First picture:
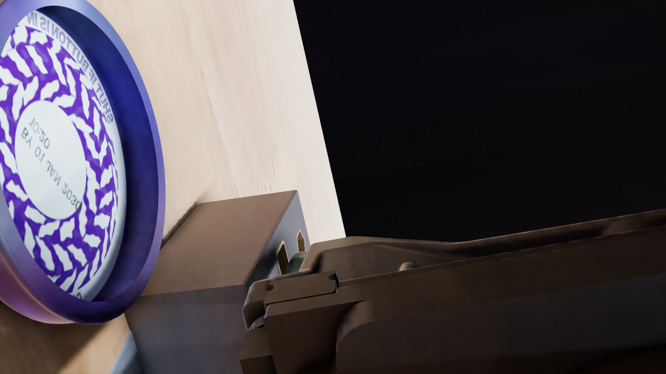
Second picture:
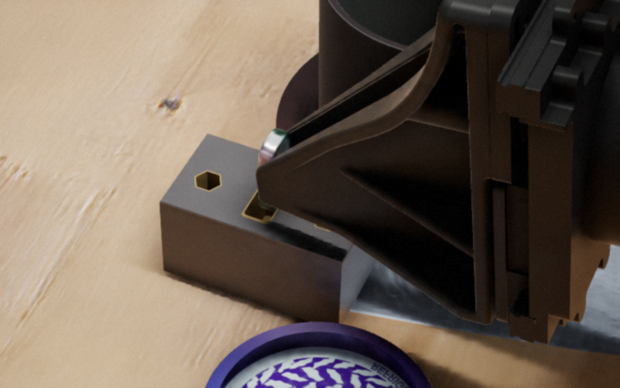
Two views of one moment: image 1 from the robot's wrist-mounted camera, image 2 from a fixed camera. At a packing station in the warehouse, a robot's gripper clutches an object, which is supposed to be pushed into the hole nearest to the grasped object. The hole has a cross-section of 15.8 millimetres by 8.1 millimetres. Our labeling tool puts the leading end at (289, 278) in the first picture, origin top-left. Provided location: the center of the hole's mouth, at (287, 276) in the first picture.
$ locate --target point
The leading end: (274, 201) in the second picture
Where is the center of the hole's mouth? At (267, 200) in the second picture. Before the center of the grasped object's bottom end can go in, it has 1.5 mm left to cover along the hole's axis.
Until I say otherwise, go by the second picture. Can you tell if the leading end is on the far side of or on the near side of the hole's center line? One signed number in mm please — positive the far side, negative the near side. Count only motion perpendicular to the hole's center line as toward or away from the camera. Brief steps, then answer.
The second picture: leading end at (274, 201), hole at (267, 200)
The first picture: leading end at (289, 278), hole at (287, 276)
Let g be the gap along the axis, d the offset away from the second picture's camera, and s the offset to the right in the second picture
s ≈ 2.2 mm
In the second picture it looks -0.2 mm out along the axis: 0.7 g + 0.72 d = -0.2
In the first picture it looks 0.6 mm out along the axis: 0.96 g + 0.22 d - 0.19 s = 0.6
Solving: g = 1.4 mm, d = -1.7 mm
Answer: -1.7

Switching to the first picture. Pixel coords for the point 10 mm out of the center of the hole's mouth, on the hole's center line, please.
(324, 272)

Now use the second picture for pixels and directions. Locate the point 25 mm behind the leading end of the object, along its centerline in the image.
(274, 139)

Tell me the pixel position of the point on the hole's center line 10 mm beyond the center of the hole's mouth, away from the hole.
(267, 176)

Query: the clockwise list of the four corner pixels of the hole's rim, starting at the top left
(265, 178), (290, 186), (268, 222), (243, 213)

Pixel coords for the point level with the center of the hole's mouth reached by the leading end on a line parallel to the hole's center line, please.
(274, 204)

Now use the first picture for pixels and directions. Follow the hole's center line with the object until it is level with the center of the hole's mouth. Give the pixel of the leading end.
(284, 278)
